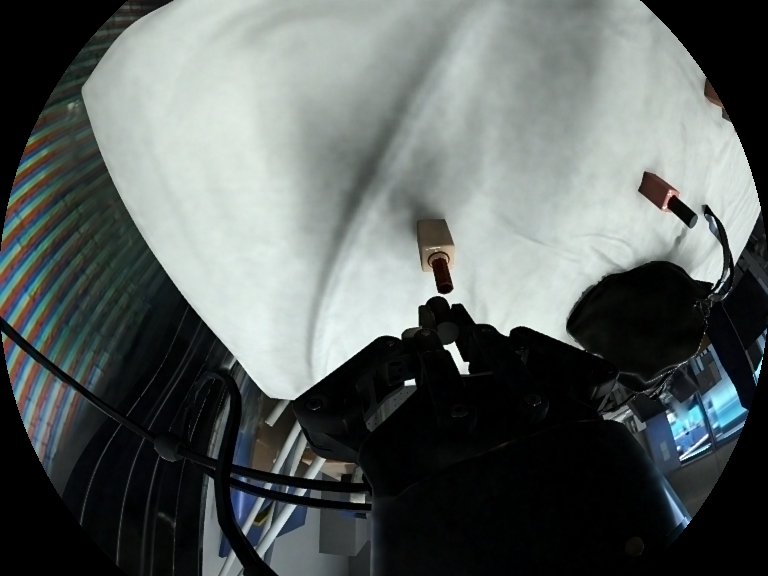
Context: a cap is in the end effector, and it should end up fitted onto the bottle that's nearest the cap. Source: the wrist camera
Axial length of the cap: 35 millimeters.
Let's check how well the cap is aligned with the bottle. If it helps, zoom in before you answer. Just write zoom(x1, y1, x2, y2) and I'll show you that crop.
zoom(350, 260, 490, 400)
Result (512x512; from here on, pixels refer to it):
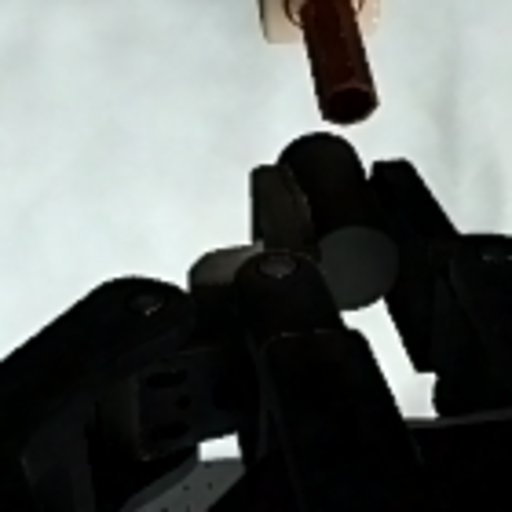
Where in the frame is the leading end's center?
(317, 171)
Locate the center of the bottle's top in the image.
(348, 104)
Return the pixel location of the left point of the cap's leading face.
(274, 181)
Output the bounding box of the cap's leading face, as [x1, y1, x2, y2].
[273, 130, 360, 209]
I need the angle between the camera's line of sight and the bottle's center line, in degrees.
46°
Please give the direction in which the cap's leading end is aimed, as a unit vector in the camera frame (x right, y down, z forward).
[0.01, -0.39, 0.92]
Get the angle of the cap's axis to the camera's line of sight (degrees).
29°
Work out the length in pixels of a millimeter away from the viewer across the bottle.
3.5
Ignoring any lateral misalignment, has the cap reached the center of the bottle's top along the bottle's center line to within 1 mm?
No
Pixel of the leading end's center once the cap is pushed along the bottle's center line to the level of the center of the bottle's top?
(307, 120)
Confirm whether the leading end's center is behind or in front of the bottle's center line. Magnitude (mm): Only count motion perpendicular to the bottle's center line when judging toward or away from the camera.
Behind, 2.1 mm
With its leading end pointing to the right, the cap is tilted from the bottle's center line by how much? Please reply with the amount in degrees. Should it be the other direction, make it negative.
-5
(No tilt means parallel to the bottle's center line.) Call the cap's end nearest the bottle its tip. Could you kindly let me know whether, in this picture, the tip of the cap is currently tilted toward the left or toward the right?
The tip is tilted toward the left.
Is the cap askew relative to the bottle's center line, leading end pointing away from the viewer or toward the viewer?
Away
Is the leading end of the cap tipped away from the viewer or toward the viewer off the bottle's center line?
Away
